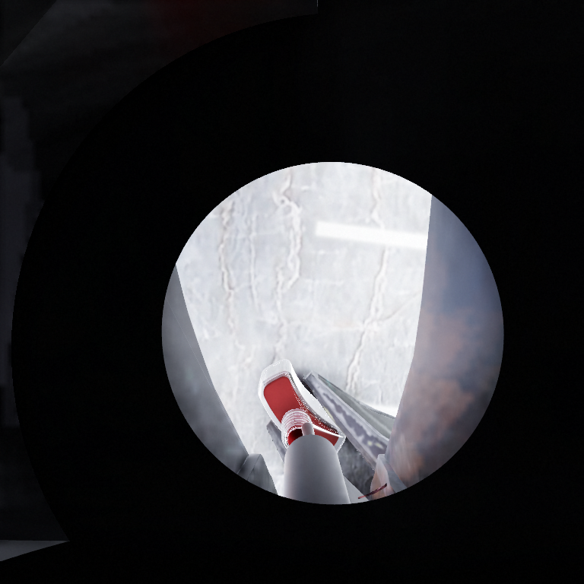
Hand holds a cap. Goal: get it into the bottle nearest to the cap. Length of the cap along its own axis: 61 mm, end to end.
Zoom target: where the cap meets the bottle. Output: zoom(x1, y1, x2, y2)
zoom(250, 400, 350, 500)
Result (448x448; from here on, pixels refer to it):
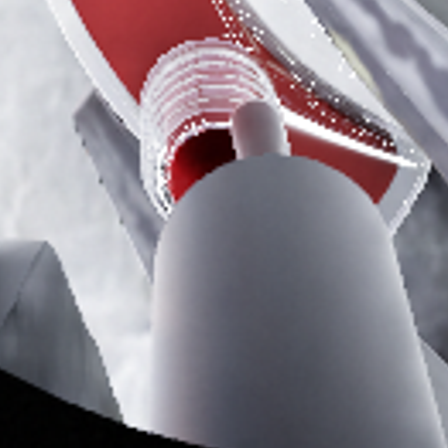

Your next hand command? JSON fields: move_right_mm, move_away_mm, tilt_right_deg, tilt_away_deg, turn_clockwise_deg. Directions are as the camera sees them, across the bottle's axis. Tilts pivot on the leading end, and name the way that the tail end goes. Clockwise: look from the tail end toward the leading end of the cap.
{"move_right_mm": -3.3, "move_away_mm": 4.9, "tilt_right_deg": 0, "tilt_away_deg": 2, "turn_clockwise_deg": 0}
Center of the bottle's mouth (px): (216, 175)
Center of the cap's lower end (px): (255, 118)
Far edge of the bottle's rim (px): (219, 221)
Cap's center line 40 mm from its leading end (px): (286, 404)
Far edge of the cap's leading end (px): (257, 142)
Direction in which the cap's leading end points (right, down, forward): [0.00, -0.02, 1.00]
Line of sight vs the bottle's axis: 25°
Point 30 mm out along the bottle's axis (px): (224, 398)
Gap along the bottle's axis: 1.2 mm
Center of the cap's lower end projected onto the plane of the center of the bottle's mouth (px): (254, 111)
